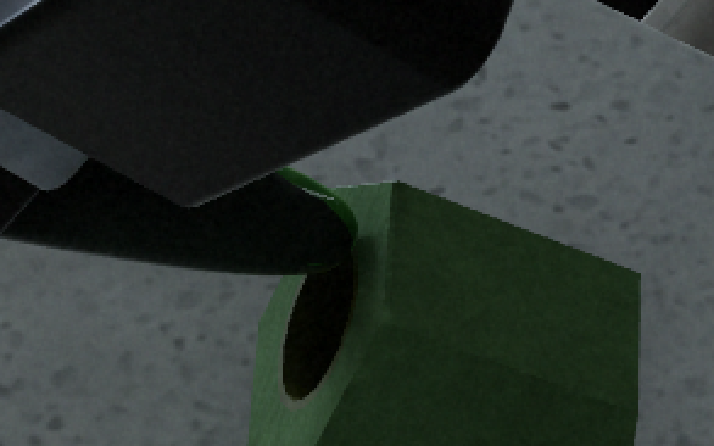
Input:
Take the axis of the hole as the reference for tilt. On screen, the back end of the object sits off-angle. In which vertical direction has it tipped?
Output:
Down
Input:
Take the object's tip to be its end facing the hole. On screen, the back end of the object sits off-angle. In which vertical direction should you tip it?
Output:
Up
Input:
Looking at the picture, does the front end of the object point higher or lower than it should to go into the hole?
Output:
higher
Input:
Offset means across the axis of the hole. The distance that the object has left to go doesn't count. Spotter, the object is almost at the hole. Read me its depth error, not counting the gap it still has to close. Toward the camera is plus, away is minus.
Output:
+4.2 mm
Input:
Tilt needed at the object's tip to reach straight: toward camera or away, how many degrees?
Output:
Away, 5°
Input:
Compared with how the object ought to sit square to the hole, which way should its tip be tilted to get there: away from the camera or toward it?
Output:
Away from the camera
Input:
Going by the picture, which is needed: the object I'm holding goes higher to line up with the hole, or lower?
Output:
lower
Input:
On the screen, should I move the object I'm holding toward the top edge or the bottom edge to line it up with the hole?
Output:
bottom
